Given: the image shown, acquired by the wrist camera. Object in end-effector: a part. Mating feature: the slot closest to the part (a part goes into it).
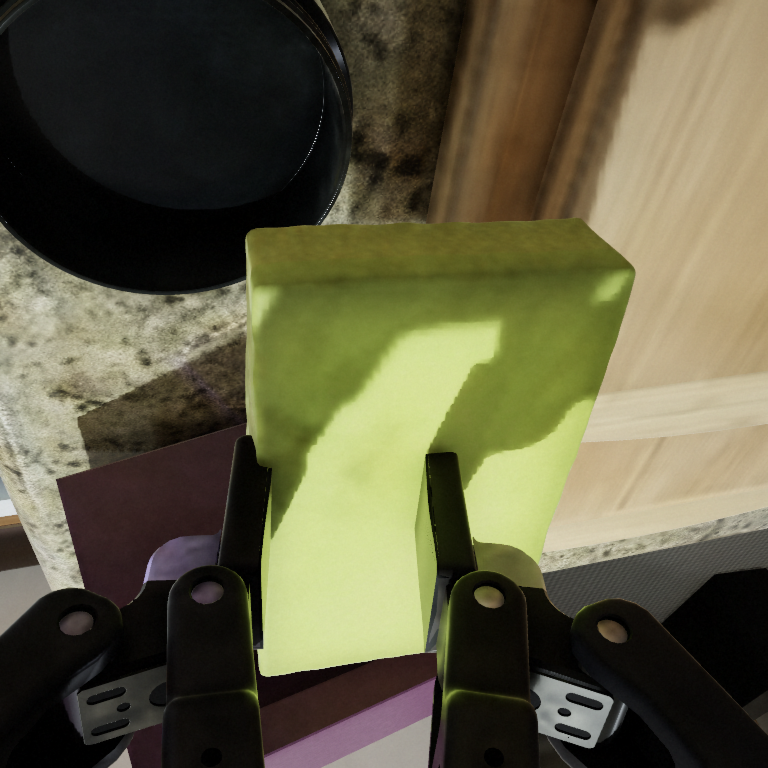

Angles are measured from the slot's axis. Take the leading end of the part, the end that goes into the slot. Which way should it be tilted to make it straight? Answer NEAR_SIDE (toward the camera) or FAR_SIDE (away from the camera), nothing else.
FAR_SIDE

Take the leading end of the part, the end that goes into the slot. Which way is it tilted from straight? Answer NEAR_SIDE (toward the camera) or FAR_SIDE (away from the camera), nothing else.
NEAR_SIDE

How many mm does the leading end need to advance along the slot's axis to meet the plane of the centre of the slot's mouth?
45.3 mm

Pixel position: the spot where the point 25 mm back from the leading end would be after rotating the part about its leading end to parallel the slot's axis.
(396, 582)

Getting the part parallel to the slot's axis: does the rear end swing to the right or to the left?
right

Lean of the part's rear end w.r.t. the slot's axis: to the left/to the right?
left

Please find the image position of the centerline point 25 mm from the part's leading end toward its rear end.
(394, 566)

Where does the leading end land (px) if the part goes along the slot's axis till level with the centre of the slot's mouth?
(369, 687)

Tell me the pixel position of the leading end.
(385, 625)

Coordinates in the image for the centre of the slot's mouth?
(292, 650)

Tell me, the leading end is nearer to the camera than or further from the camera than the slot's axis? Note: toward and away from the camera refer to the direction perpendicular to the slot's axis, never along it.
nearer

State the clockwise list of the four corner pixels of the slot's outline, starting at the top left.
(163, 657), (378, 572), (414, 642), (189, 741)

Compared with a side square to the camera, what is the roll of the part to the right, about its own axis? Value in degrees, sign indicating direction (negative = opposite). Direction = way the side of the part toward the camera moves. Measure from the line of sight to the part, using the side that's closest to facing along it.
+22

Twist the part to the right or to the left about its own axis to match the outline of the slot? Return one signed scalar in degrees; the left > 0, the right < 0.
-13

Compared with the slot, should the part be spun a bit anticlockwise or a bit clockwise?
anticlockwise
